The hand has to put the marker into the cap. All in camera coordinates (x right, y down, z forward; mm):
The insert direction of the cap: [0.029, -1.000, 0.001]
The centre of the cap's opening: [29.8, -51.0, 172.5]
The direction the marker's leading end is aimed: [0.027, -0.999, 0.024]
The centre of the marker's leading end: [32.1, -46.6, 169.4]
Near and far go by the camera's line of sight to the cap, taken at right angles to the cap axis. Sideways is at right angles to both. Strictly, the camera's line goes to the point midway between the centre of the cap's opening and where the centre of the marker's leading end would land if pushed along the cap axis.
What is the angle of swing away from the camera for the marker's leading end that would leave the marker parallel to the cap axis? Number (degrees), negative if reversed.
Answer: -1

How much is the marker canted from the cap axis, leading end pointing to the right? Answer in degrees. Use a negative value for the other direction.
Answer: 0

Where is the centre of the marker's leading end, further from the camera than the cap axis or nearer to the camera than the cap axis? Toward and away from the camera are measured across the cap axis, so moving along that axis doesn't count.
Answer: Nearer

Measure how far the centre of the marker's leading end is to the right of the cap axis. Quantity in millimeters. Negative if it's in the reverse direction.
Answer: +2.9
